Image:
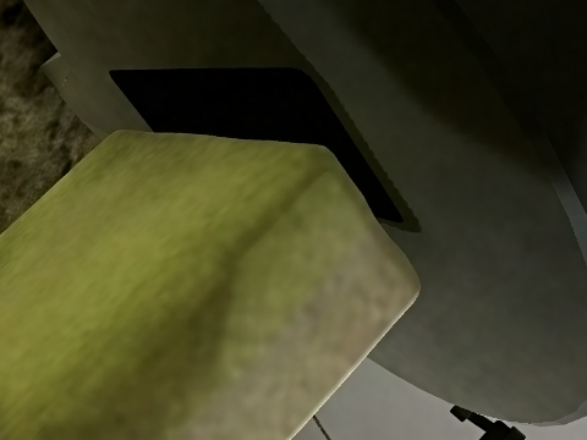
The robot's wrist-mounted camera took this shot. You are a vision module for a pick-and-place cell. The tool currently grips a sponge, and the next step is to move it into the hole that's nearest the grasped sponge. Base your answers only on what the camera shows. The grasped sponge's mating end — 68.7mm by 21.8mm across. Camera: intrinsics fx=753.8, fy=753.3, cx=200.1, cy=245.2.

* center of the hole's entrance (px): (220, 129)
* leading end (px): (239, 183)
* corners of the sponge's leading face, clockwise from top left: (119, 122), (335, 135), (433, 283), (190, 209)
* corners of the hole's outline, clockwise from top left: (105, 69), (305, 66), (407, 225), (177, 161)
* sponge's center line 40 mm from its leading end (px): (34, 383)
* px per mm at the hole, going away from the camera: 2.0
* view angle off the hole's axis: 73°
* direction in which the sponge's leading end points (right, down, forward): [0.70, -0.69, 0.20]
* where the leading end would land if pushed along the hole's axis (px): (259, 164)
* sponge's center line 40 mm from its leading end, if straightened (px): (33, 380)
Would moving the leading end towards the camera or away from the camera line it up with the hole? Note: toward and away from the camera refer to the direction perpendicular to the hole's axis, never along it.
away
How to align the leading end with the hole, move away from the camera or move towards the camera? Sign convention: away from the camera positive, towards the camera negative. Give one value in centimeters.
0.2
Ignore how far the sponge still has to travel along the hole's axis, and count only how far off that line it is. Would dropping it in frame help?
No
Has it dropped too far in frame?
Yes
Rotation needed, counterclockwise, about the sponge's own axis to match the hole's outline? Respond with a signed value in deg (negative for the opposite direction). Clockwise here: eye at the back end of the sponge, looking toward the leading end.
-1
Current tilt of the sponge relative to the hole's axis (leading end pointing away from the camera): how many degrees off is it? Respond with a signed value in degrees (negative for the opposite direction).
2
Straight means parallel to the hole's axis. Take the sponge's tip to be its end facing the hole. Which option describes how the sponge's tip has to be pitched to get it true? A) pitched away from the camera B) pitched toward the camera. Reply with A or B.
B
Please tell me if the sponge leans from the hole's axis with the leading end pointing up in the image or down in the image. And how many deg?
up, 1°
